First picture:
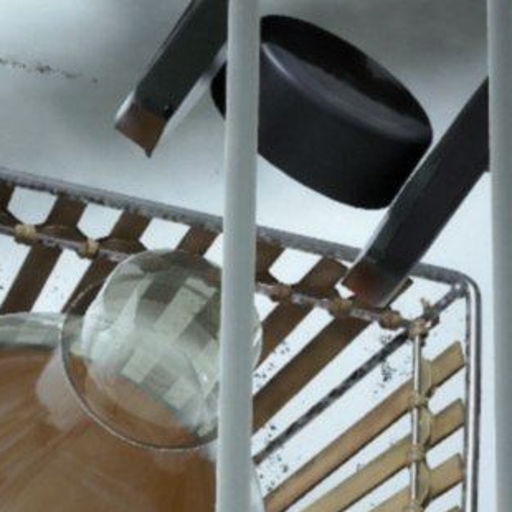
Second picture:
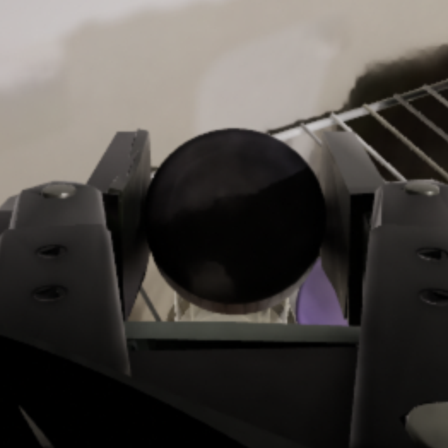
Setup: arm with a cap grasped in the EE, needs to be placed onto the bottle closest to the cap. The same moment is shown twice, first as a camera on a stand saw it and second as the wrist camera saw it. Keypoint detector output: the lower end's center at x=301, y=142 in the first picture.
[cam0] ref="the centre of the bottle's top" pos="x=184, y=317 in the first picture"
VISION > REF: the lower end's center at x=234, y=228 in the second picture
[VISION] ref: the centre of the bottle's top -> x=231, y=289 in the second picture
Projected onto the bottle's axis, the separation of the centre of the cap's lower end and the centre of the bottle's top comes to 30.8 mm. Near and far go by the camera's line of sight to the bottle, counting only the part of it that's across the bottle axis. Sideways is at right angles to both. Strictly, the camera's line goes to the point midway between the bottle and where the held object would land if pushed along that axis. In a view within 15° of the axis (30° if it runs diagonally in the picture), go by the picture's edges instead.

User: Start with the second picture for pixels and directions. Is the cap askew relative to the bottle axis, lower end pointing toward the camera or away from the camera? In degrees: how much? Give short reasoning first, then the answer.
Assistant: If it were straight, the cap would be seen about 46° from end-on
It's seen about 14° from end-on
Its back end leans 46 - 14 = 32° toward the camera, so its lower end points away from the camera
Answer: Away, 32°

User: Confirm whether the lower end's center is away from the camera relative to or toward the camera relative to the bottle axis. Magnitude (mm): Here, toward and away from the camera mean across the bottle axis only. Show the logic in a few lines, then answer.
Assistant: The second picture: lower end at x=234, y=228, bottle at x=231, y=289
The first picture: lower end at x=301, y=142, bottle at x=184, y=317
Let g be the gap along the axis, d the offset away from the second picture's camera, and s the offset to the right in the second picture
s ≈ 0.2 mm
In the second picture it looks 10.5 mm out along the axis: 0.66 g + 0.75 d = 10.5
In the first picture it looks 29.2 mm out along the axis: 0.6 g - 0.8 d + 0.04 s = 29.2
Solving: g = 31.0 mm, d = -13.3 mm
Answer: Toward, 13.3 mm
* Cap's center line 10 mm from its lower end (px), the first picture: x=340, y=85
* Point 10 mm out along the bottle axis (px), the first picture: x=207, y=281
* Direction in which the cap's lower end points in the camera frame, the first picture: [-0.51, 0.76, 0.40]
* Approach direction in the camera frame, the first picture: [-0.29, 0.49, 0.82]
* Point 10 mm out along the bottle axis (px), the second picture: x=232, y=256
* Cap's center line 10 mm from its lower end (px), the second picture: x=234, y=213
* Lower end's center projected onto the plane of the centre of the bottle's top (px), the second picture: x=231, y=339
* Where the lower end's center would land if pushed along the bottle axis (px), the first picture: x=226, y=257

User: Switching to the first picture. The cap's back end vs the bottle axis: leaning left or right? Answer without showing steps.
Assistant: Right

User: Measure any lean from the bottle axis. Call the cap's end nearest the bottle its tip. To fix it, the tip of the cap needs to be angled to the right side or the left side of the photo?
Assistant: It needs to be angled to the right side.
